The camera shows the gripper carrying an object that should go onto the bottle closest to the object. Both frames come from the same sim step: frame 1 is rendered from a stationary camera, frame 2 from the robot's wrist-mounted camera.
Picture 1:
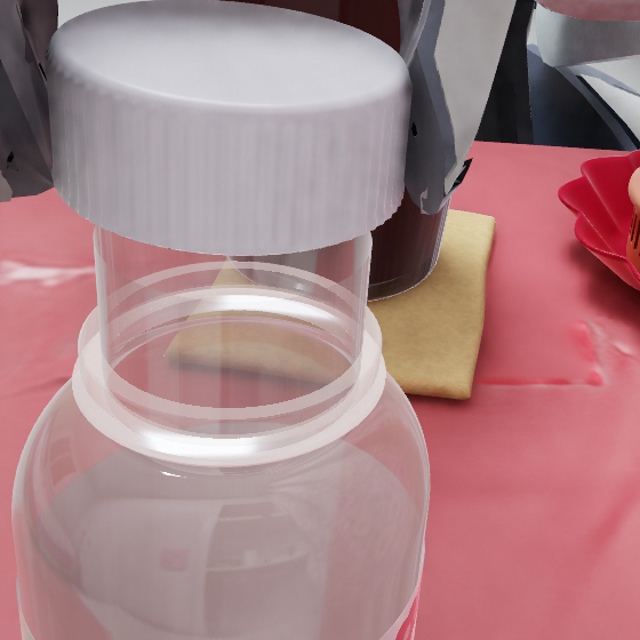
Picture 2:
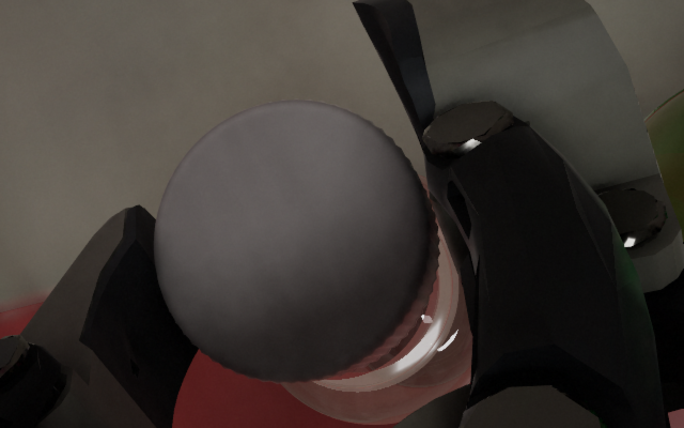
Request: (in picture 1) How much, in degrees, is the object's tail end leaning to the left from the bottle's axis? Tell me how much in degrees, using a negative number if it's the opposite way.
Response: 0
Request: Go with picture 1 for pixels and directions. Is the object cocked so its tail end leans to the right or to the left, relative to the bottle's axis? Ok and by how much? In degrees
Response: 0°
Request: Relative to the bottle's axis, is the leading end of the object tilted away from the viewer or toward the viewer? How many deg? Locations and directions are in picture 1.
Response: Toward, 1°
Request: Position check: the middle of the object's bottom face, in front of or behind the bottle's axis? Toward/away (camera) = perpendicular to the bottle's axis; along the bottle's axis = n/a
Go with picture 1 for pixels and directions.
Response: In front
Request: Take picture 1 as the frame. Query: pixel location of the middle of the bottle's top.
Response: [237, 330]
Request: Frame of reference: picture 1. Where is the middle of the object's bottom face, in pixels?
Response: [238, 178]
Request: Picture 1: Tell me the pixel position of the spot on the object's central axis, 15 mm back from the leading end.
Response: [240, 67]
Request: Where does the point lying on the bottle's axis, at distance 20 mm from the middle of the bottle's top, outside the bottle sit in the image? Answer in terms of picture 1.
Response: [240, 209]
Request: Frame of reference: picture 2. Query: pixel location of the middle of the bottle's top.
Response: [348, 283]
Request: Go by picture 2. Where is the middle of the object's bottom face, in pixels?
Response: [312, 248]
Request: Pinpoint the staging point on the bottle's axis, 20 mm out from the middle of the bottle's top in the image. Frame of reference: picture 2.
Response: [326, 275]
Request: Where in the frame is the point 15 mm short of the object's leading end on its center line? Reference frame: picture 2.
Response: [288, 237]
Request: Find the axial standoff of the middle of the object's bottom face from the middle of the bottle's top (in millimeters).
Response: 26.6 mm
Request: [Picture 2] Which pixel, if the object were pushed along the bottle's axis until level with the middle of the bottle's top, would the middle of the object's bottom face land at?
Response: [344, 265]
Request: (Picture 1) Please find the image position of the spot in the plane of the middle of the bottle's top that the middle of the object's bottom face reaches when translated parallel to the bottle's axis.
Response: [235, 345]
